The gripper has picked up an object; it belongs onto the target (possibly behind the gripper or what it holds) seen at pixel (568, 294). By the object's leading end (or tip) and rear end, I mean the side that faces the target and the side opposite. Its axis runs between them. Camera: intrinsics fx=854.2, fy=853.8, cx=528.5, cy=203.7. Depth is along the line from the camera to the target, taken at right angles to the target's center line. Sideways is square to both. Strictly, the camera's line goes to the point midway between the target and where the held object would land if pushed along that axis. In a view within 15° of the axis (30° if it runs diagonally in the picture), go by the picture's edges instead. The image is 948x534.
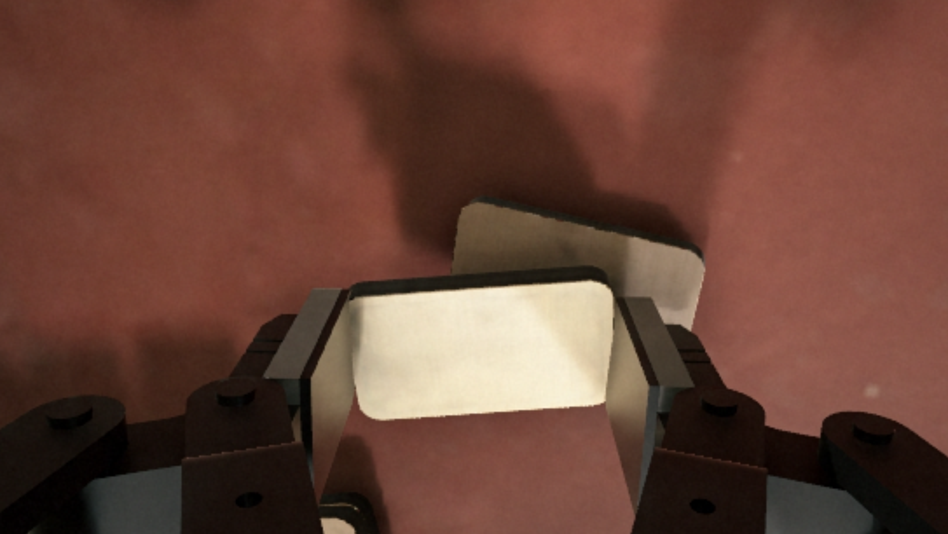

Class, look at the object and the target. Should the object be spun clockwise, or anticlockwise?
clockwise
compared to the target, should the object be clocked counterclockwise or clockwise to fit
clockwise
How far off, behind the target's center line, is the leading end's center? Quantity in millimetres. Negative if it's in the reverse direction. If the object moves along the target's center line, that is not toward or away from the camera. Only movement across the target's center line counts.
+11.2
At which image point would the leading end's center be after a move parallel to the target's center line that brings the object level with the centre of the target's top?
[498, 313]
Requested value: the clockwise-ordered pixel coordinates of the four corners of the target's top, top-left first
[459, 196], [710, 253], [677, 393], [440, 332]
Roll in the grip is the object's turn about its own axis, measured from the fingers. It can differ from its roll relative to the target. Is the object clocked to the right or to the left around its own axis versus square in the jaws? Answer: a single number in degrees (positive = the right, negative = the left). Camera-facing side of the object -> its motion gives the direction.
-7
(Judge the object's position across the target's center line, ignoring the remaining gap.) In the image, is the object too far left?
Yes
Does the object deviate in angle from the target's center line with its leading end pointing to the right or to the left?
left
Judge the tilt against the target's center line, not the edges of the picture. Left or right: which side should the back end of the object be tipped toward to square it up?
Left
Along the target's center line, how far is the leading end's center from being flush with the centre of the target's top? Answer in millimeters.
11.5 mm
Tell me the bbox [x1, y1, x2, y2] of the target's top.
[440, 196, 710, 393]
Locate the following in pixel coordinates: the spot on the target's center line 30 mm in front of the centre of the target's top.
[533, 363]
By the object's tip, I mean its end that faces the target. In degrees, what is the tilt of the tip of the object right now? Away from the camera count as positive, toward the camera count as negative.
-6°
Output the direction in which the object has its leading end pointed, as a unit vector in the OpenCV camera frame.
[-0.03, -0.50, 0.87]
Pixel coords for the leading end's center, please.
[482, 336]
